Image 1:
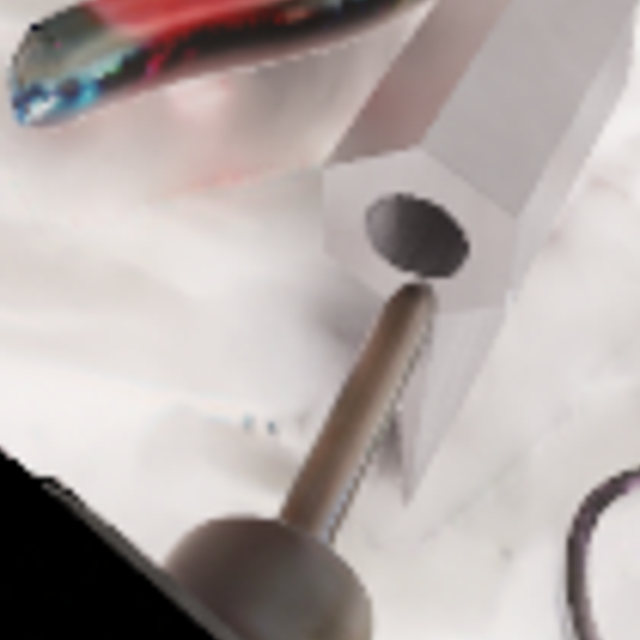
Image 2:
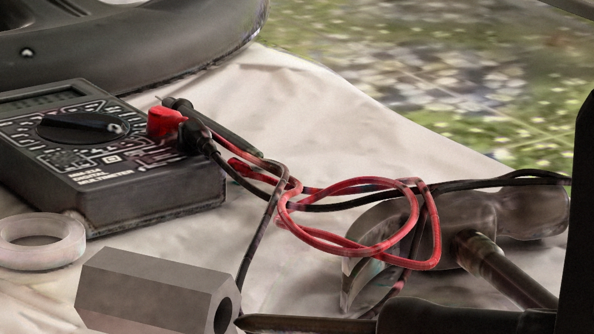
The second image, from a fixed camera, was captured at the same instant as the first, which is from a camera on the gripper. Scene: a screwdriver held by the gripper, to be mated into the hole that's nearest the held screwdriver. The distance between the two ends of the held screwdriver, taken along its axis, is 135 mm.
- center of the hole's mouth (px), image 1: (415, 237)
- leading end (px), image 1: (424, 284)
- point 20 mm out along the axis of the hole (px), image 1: (344, 355)
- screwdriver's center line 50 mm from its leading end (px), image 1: (267, 581)
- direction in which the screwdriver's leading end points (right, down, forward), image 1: [0.38, -0.58, 0.73]
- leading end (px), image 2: (234, 321)
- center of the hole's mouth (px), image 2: (223, 316)
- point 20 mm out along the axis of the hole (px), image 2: (282, 330)
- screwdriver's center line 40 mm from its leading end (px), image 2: (353, 331)
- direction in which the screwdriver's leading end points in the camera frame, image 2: [-0.89, -0.02, 0.45]
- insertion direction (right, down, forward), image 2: [-0.91, -0.17, 0.38]
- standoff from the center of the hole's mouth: 1.6 mm
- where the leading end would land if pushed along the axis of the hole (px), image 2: (229, 320)
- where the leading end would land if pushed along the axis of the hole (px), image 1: (429, 275)
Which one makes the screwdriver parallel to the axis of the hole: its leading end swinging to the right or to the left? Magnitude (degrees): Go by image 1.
right, 1°
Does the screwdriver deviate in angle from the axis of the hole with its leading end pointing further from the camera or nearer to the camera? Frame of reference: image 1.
further
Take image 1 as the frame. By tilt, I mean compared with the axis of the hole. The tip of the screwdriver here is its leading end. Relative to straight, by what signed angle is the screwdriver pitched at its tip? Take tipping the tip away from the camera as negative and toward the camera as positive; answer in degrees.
-9°
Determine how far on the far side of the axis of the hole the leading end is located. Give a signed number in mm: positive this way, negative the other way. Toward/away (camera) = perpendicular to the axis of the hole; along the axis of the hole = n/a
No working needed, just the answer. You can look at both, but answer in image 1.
4.3
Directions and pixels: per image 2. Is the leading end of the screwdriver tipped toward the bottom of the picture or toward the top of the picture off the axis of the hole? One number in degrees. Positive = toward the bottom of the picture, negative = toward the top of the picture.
8
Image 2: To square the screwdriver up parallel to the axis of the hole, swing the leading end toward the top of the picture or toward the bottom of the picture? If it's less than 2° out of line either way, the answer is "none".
up
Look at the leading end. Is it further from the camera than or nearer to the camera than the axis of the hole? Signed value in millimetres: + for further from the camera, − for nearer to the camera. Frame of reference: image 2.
5.6
